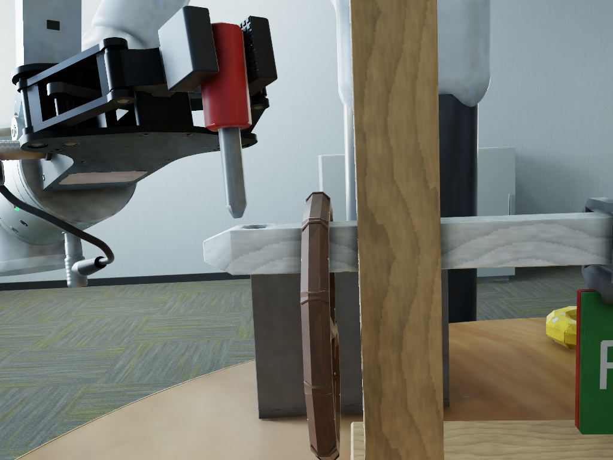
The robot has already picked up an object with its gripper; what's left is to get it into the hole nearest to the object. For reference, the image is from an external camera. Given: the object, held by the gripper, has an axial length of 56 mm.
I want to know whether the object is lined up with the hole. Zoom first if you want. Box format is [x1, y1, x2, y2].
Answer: [190, 110, 320, 240]
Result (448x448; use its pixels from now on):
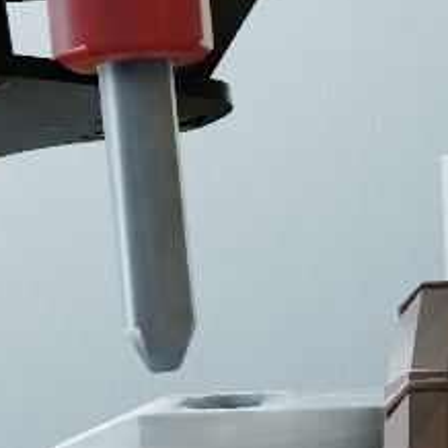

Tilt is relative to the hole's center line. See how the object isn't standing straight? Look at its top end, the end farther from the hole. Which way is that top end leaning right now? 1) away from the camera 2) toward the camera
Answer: 1

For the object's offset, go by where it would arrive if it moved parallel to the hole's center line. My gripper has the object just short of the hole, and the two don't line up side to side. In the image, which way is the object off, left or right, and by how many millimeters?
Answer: Left, 5.7 mm

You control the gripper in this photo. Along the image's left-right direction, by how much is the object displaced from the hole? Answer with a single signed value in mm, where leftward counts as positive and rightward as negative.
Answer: +5.7 mm

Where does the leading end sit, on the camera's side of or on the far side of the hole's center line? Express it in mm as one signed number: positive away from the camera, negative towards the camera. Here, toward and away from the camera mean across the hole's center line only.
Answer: 3.1
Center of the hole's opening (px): x=234, y=401
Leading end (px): x=165, y=372
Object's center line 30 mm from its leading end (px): x=130, y=23
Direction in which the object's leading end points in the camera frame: [0.09, 0.99, 0.04]
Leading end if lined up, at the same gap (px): x=232, y=372
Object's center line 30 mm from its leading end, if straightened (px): x=143, y=18
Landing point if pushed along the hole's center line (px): x=167, y=401
